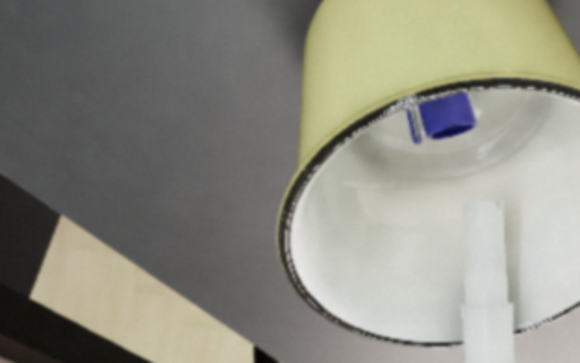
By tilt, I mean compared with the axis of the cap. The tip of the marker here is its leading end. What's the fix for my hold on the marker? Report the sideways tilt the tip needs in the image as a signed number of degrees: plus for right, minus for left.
-12.4°
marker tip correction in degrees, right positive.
-12.4
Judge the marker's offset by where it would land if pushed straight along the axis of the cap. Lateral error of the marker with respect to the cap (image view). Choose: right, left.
Right
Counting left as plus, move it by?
3.2 mm
